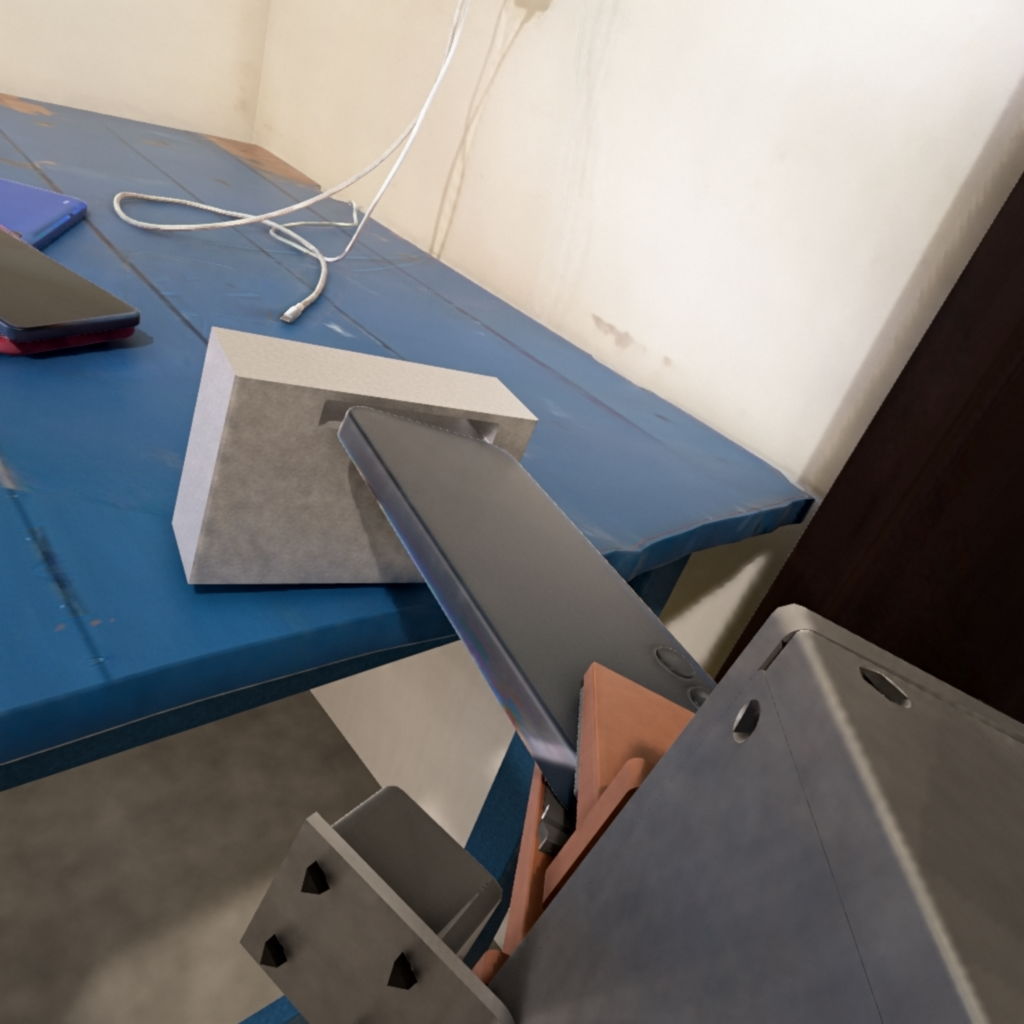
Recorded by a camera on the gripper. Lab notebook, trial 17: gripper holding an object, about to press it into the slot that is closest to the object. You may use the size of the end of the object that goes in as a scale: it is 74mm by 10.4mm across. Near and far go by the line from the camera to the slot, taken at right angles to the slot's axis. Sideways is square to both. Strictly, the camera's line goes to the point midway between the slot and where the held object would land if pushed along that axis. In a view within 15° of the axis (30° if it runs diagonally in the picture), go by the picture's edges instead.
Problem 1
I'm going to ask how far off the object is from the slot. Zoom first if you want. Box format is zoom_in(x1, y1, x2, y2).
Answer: zoom_in(190, 220, 710, 740)
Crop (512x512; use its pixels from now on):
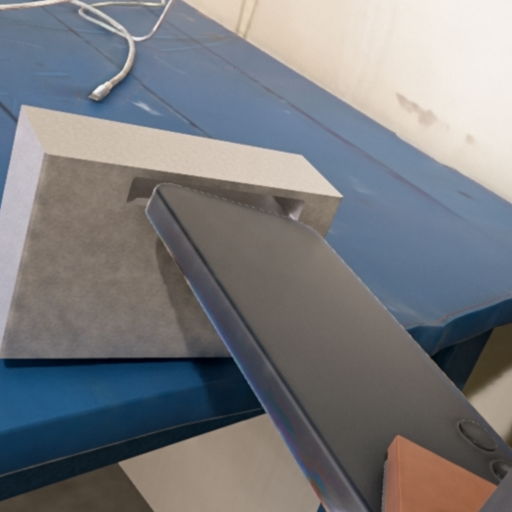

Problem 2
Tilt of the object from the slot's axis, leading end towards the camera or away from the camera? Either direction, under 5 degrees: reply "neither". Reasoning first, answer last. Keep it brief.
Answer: Leading end at (229, 212)
50 mm back along its center line: (286, 286)
If it were straight, that would be at (286, 286)
The difference has a component of 0.4 px towards the camera
At about 2.11 px/mm, that's 0.4 / 2.11 = 0.2 mm
Its tail end leans asin(0.2 / 50) = 0° that way
Answer: neither

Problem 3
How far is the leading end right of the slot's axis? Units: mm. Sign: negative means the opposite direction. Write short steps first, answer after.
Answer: Leading end at (229, 212), slot at (221, 201)
Gap along the axis ≈ 9.0 mm
Pushed straight in, it lands at (221, 201)
Its miss has a component of 0.0 px right
Scale that way ≈ 2.57 px/mm
Offset = 0.0 / 2.57 = 0.0 mm
Answer: 0.0

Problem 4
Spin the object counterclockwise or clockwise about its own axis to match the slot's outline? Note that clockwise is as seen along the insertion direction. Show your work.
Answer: Across its leading end, its midline runs from (223, 224) to (235, 200)
Matched to the slot, that would run from (225, 224) to (234, 200)
So it's rolled about 8° clockwise
Answer: counterclockwise
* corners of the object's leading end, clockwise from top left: (162, 179), (299, 219), (287, 240), (150, 204)
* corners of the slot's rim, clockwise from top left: (133, 176), (305, 200), (296, 223), (125, 203)
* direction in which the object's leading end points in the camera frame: [-0.46, -0.56, 0.69]
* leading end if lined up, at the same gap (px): (230, 213)
